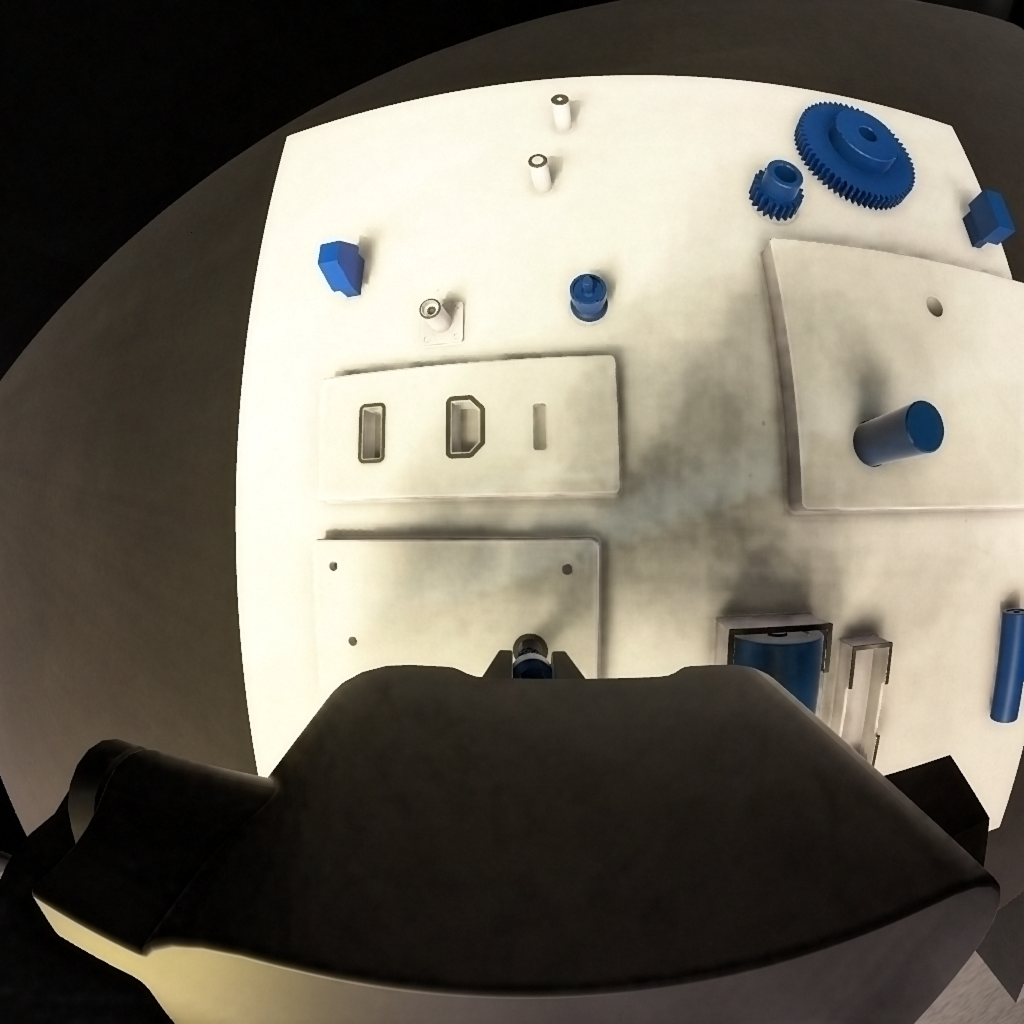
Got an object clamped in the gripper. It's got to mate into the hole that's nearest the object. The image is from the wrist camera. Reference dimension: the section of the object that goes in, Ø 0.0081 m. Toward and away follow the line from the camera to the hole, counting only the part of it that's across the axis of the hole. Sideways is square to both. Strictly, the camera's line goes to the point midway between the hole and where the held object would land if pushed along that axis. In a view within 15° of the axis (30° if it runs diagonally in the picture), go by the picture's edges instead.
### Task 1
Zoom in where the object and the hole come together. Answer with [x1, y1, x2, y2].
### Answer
[470, 590, 570, 690]
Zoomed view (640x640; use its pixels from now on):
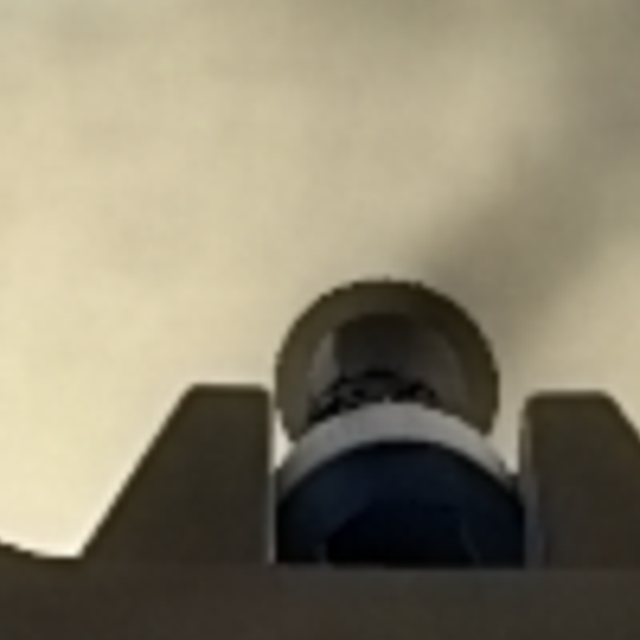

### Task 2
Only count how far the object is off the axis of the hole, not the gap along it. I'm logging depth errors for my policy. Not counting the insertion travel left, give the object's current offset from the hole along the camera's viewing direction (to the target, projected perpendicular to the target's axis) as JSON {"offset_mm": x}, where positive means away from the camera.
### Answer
{"offset_mm": 1.3}

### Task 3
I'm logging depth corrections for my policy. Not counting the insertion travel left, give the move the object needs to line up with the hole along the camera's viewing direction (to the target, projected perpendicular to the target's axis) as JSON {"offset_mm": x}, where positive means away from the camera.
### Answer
{"offset_mm": -1.3}

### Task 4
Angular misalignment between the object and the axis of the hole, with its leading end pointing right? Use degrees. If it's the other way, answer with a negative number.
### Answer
-8

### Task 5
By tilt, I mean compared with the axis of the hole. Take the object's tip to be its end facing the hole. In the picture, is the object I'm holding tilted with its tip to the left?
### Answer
Yes

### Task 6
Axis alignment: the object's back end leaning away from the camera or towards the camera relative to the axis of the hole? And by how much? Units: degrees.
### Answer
7° towards

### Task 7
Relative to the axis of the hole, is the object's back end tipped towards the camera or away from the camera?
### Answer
towards
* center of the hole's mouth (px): (385, 389)
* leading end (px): (377, 438)
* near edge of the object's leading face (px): (412, 372)
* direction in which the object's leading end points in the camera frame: [0.00, 0.07, 1.00]
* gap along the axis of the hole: 4.7 mm
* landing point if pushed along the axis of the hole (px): (388, 416)
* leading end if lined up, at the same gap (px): (373, 409)
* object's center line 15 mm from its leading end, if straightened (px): (335, 514)
